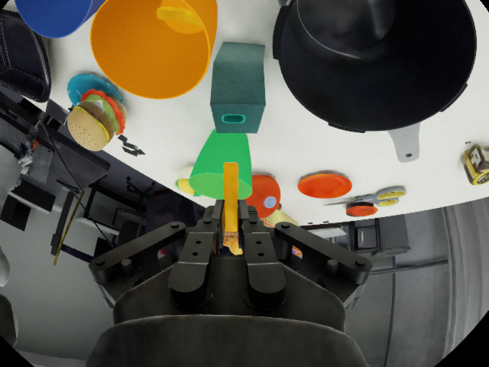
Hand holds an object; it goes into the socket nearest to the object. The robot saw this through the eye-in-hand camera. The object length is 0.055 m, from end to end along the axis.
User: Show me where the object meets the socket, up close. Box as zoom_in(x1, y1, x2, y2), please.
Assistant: zoom_in(170, 90, 300, 220)
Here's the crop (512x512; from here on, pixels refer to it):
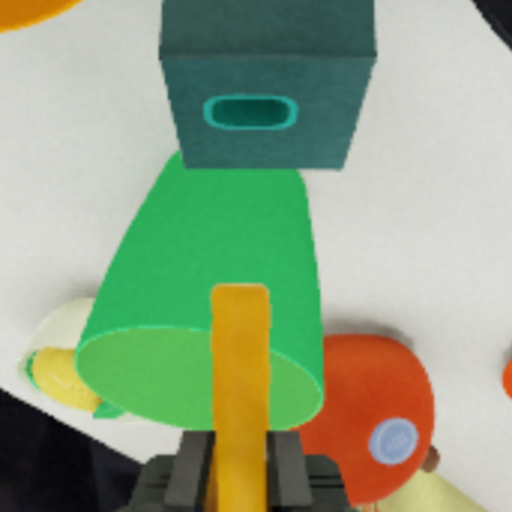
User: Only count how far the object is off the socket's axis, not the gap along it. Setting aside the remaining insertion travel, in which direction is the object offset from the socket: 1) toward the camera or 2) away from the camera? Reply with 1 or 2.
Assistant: 2
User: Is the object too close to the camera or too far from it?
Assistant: Too far
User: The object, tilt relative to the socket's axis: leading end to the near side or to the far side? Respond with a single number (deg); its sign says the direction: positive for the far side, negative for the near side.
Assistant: -19
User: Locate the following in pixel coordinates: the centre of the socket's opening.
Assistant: (250,112)
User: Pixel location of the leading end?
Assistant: (240,285)
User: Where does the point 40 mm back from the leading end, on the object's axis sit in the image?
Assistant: (241,483)
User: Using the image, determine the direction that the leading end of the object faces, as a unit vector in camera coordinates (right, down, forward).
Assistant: [0.01, -0.98, -0.20]
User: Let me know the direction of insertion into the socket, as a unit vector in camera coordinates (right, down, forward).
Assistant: [0.00, -0.99, 0.12]
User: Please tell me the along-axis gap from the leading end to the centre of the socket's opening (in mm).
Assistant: 34 mm
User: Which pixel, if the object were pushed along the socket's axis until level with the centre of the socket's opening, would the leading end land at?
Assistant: (242,121)
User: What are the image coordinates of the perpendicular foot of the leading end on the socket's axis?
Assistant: (248,280)
